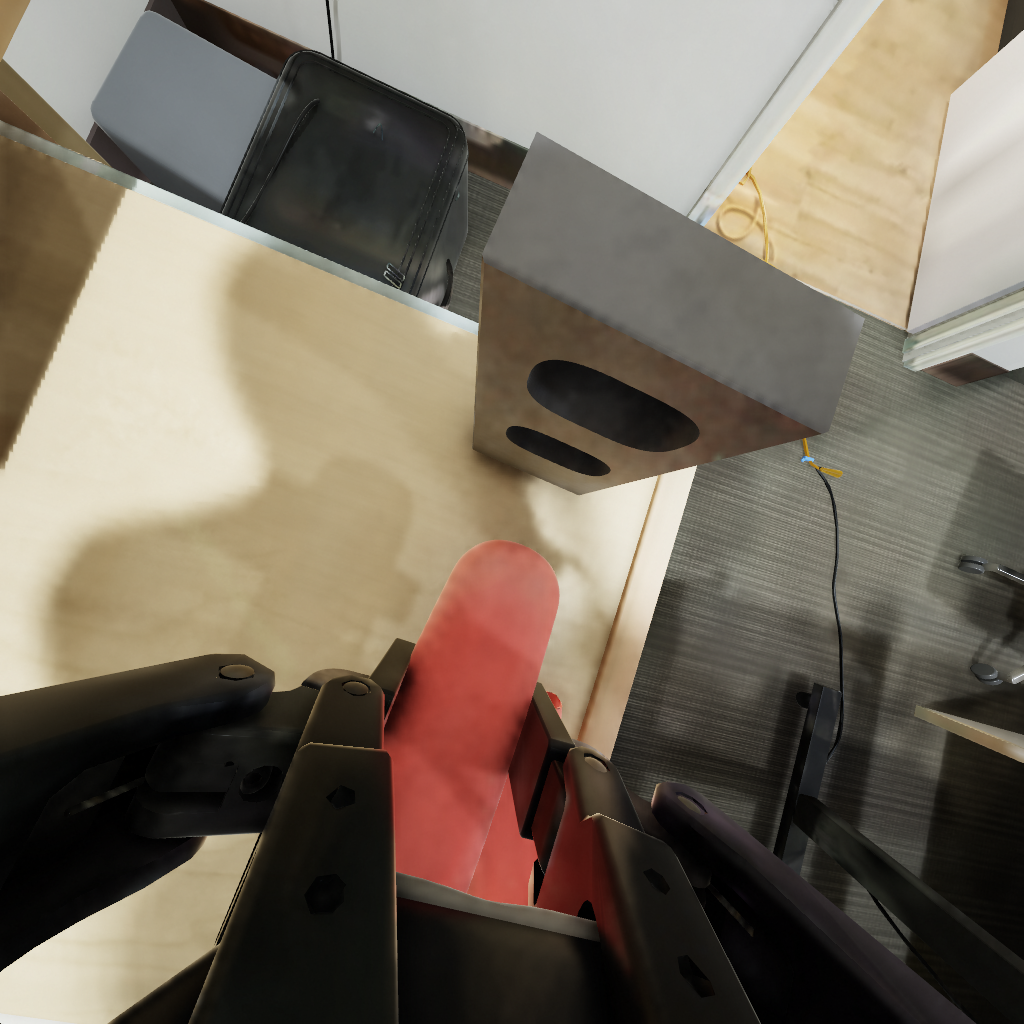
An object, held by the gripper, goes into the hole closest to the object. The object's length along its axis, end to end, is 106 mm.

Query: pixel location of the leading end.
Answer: x=522, y=544
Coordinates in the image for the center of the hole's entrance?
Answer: x=556, y=453
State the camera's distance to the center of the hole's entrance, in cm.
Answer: 11.6 cm
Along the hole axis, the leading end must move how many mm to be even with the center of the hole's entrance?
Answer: 35.0 mm
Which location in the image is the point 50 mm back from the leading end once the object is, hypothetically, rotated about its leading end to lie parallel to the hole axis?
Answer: x=461, y=698
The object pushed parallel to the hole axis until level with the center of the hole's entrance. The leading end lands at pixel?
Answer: x=562, y=444
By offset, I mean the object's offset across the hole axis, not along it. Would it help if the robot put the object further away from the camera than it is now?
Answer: Yes
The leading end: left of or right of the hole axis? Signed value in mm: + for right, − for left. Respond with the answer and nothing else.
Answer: 0.6
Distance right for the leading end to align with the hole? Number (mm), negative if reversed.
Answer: -0.6
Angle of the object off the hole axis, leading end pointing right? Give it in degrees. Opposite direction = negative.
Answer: -0.5
